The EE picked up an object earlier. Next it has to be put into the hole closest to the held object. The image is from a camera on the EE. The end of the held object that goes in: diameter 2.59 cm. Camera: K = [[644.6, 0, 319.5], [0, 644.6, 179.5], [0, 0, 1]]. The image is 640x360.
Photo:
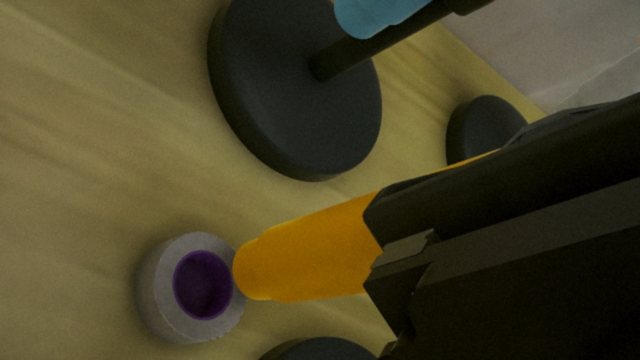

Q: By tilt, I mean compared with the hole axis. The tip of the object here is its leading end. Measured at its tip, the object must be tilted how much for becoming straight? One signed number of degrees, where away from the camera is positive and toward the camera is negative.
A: -2.1°
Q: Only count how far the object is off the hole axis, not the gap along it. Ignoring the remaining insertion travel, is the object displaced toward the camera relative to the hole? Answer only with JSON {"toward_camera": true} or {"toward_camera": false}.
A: {"toward_camera": false}
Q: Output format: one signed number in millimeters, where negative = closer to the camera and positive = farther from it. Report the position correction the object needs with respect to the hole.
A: -15.5
